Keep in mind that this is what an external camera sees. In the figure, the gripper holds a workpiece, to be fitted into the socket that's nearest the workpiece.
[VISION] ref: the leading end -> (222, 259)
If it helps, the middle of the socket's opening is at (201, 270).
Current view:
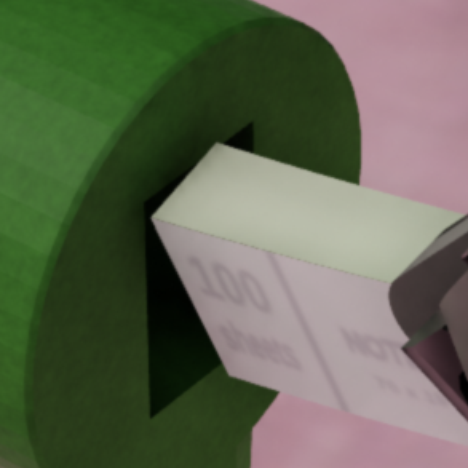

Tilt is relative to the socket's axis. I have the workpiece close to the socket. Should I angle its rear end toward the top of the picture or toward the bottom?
Bottom
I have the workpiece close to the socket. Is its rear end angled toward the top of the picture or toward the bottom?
Top
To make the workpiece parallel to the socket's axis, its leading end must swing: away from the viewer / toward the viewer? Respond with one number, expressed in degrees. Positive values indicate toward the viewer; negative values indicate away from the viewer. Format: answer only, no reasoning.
11.0
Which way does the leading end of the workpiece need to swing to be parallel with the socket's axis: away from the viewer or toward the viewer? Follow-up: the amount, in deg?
Toward, 11.0 degrees
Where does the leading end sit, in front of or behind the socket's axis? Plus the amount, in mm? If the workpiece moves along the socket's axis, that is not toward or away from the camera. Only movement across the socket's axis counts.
In front, 6.3 mm
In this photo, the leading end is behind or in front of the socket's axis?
In front
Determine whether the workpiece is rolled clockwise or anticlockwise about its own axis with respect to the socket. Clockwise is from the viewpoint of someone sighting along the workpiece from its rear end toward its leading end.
Anticlockwise
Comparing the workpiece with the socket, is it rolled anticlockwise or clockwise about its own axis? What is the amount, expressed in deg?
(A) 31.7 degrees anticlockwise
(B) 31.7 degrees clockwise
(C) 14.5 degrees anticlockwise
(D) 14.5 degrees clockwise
C
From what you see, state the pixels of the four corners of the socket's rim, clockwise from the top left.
(144, 202), (253, 120), (256, 336), (150, 419)
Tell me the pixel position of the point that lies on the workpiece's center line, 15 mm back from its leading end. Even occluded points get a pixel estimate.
(352, 292)
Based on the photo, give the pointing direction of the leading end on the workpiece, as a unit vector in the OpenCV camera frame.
[-0.70, -0.17, 0.69]
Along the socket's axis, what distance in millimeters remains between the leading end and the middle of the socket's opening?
5.2 mm
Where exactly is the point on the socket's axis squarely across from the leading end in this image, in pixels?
(247, 292)
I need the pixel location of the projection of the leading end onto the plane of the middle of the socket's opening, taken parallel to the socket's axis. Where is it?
(176, 238)
